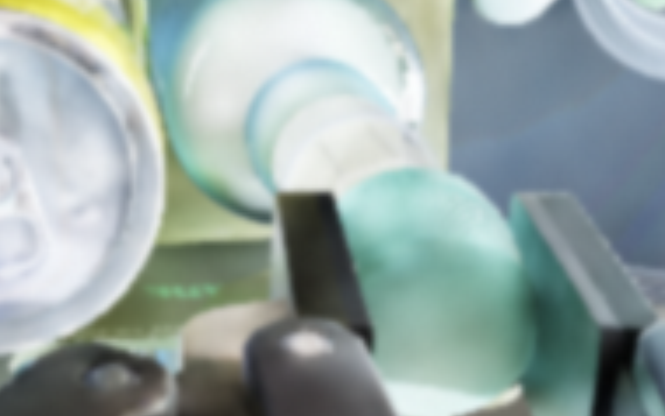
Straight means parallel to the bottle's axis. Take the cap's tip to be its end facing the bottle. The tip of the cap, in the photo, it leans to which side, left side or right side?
right

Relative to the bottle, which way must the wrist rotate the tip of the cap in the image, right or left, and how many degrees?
Left, 6 degrees

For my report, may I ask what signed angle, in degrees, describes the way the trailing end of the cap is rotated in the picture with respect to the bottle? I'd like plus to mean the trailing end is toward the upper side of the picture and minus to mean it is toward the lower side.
-5°

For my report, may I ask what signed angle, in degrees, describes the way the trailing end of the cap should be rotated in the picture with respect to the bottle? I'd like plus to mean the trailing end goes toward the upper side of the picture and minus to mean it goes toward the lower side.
+5°
